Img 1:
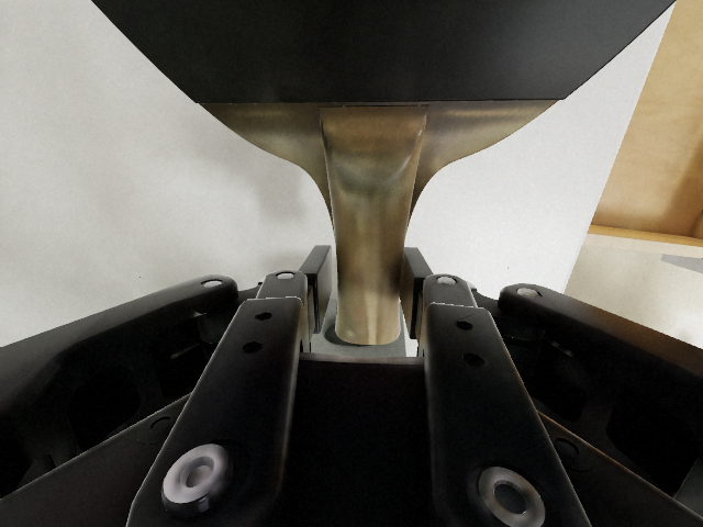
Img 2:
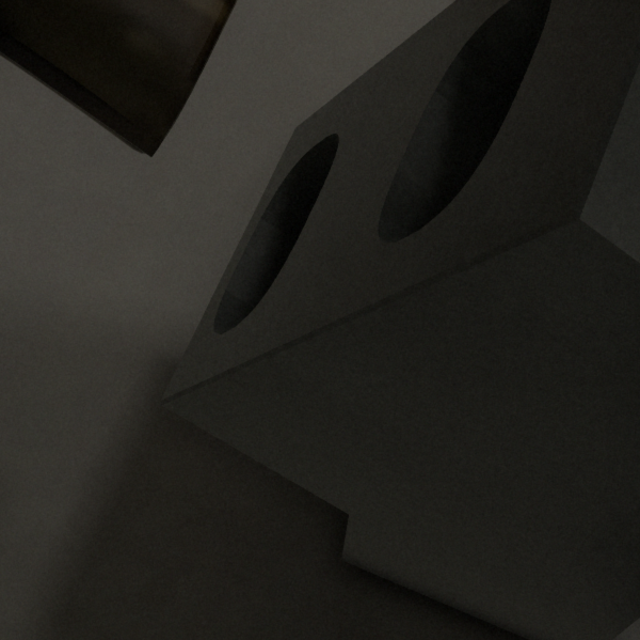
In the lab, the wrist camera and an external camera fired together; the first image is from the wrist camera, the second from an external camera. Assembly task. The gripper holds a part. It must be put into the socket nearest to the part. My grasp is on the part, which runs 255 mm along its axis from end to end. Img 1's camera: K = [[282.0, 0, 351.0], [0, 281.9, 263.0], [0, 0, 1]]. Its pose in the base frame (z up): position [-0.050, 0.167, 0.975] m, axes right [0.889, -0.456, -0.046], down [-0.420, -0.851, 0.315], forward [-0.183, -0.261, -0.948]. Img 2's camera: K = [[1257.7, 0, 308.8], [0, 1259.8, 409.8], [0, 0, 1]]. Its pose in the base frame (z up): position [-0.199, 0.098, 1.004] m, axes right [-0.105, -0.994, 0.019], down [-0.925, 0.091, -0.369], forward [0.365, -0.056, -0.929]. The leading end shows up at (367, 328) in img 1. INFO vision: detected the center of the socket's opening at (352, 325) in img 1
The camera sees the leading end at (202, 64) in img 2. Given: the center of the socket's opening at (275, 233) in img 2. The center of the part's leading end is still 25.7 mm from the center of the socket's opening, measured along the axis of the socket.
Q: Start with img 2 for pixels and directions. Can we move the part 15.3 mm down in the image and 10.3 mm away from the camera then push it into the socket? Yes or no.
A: No. Tilt the part's tail end 4° up in the image and 4° toward the camera, pivoting on its leading end. Then make that move, and slide it straight in.
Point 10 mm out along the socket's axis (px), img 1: (352, 316)
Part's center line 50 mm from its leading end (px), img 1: (369, 251)
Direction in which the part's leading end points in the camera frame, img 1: [0.02, 0.75, 0.66]
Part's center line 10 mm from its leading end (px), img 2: (142, 28)
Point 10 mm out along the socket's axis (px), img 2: (224, 200)
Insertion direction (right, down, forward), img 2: [0.81, 0.49, 0.33]
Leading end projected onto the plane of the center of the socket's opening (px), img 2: (341, 161)
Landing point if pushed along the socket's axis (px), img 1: (365, 351)
